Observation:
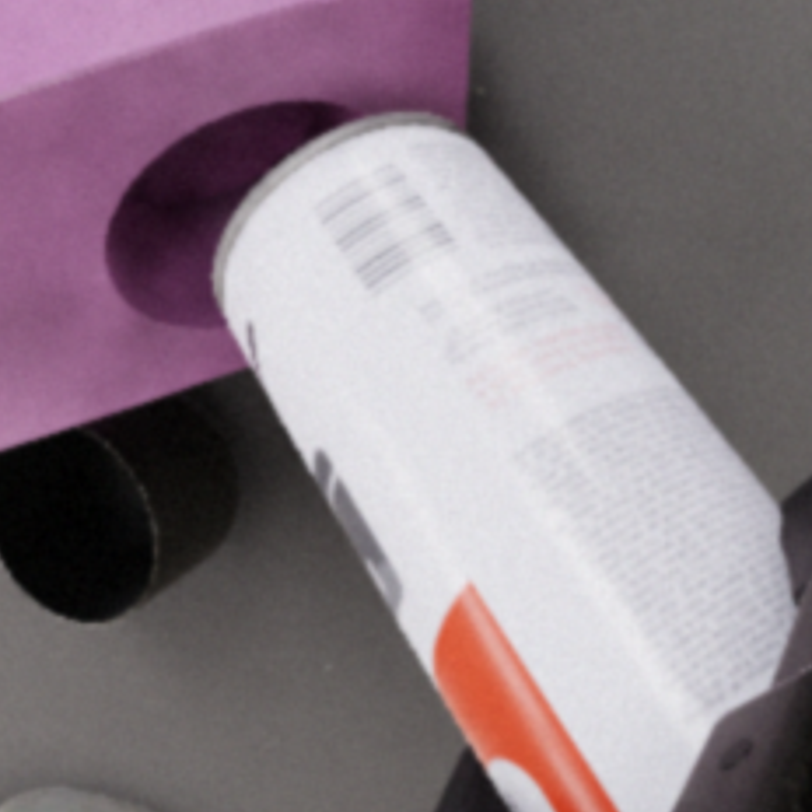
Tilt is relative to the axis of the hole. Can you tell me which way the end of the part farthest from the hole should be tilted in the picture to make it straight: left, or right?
Left
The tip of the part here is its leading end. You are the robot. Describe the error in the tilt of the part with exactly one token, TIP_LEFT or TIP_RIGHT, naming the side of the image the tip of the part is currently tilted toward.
TIP_LEFT
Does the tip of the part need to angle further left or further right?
Further right
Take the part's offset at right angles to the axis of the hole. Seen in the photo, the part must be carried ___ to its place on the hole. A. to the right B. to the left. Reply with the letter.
B
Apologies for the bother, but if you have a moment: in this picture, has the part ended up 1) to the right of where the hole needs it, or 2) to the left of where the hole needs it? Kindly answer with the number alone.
1
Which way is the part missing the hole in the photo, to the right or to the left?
It's missing it to the right.
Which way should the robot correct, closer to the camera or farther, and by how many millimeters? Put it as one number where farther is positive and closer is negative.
-6 mm
